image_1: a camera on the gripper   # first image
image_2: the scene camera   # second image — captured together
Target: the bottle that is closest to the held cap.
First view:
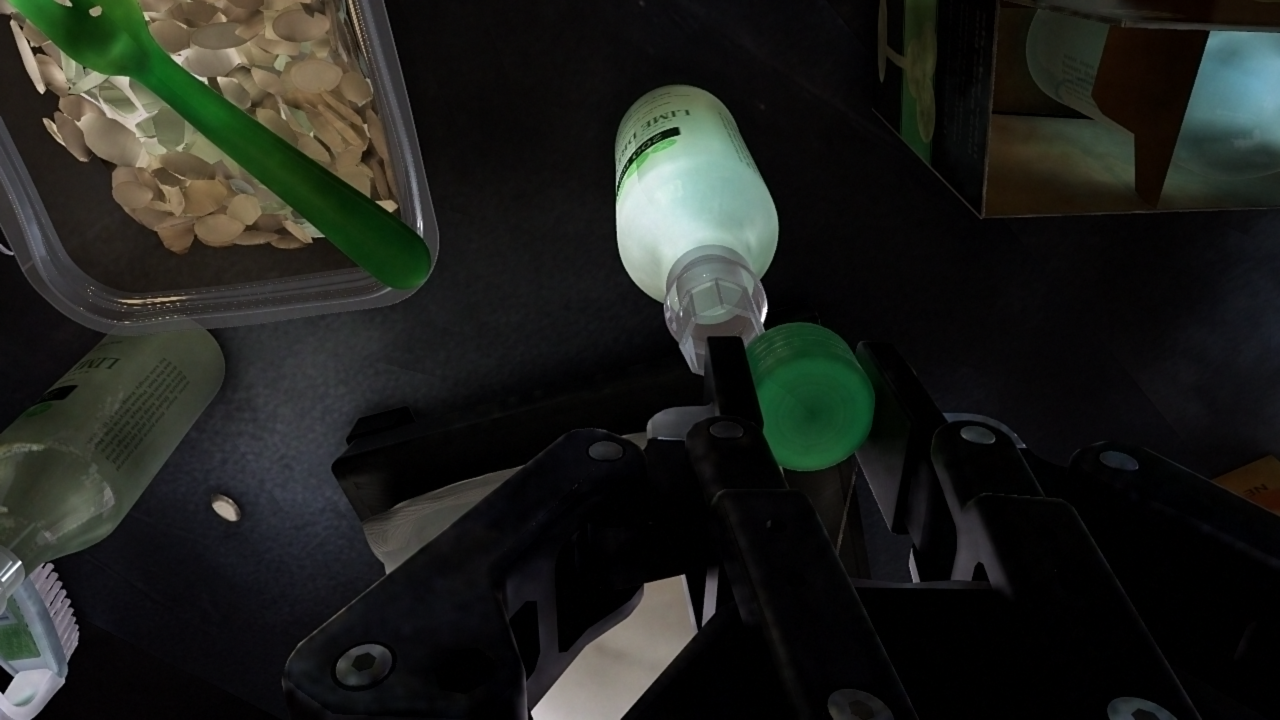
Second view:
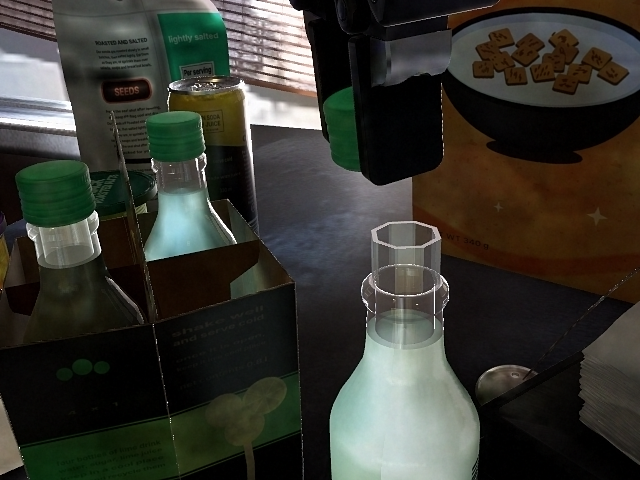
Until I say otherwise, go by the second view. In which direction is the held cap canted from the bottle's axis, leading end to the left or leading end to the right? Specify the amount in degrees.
Right, 8°
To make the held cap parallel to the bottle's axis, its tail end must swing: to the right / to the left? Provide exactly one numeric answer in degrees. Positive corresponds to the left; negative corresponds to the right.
-8
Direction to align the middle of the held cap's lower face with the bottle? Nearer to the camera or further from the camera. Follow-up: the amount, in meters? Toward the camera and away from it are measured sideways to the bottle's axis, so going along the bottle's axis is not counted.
Nearer, 0.0093 m
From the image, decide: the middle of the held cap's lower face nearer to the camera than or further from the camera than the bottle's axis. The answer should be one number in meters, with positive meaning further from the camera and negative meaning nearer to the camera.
+0.0093
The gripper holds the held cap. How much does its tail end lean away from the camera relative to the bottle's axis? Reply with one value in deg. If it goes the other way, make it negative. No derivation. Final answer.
-6
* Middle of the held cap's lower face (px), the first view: [793, 378]
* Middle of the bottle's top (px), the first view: [723, 343]
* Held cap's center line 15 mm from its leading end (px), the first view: [807, 408]
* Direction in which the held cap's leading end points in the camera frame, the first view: [0.00, -0.35, 0.93]
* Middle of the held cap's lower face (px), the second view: [377, 155]
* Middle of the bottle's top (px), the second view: [405, 234]
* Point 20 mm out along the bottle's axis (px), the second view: [405, 166]
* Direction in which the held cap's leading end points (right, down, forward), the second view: [0.19, 0.86, 0.48]
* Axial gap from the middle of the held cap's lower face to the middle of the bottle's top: 0.0204 m
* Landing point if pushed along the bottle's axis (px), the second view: [377, 221]
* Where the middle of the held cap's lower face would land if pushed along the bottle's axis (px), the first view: [776, 330]
